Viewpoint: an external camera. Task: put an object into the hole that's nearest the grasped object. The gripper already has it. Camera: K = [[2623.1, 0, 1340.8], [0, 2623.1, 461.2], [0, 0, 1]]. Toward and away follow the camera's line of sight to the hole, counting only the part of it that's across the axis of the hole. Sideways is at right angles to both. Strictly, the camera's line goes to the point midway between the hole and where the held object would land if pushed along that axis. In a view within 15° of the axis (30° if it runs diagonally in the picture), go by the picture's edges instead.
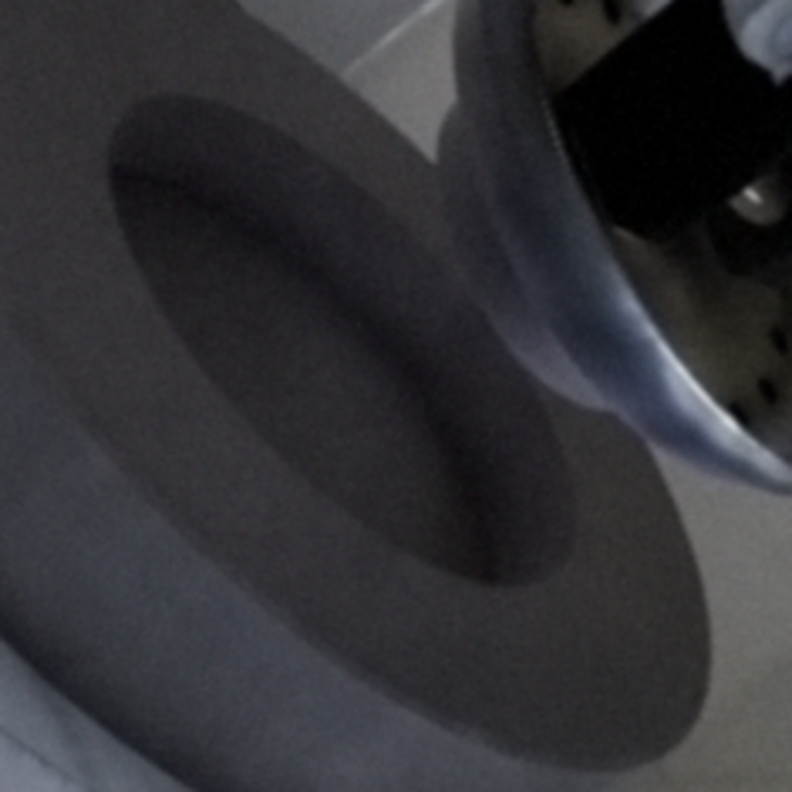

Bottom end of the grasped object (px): (547, 251)
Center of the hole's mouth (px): (359, 339)
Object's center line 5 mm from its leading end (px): (582, 235)
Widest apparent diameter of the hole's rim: 631 px
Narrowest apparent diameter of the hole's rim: 250 px
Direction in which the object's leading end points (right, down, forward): [-0.91, 0.35, 0.24]
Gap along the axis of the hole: 27.5 mm
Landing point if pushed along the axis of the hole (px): (372, 389)
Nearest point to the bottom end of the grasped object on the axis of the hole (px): (531, 203)

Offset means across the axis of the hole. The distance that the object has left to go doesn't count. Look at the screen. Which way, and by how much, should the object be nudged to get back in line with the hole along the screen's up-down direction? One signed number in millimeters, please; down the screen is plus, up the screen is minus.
-5.4 mm

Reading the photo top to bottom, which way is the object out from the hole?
Toward the bottom

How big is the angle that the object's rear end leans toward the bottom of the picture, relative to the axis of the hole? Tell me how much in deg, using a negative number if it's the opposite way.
13

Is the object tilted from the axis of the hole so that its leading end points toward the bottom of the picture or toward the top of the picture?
Up

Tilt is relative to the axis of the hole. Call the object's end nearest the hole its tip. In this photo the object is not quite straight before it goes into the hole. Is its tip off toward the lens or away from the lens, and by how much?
Away from the lens, 9°

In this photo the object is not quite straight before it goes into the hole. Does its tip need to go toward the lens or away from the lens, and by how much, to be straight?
Toward the lens, 9°

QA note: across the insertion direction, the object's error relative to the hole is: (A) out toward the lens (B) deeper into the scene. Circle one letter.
A

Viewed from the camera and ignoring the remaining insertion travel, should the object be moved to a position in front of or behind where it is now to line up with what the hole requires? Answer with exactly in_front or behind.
behind
